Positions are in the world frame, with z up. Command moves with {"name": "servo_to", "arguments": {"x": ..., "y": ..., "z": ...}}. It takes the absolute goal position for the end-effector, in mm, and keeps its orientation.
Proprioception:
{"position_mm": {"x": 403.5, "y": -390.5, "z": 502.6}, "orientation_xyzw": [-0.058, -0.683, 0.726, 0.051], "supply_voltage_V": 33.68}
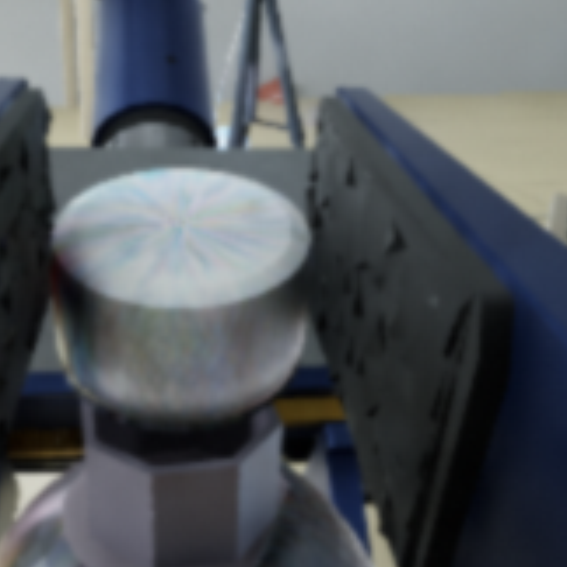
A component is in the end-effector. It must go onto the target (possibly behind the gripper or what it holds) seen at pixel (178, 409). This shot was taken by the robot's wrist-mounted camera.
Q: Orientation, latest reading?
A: [-0.058, -0.683, 0.726, 0.051]
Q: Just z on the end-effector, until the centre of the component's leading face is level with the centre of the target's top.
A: {"name": "servo_to", "arguments": {"x": 403.5, "y": -390.5, "z": 495.8}}
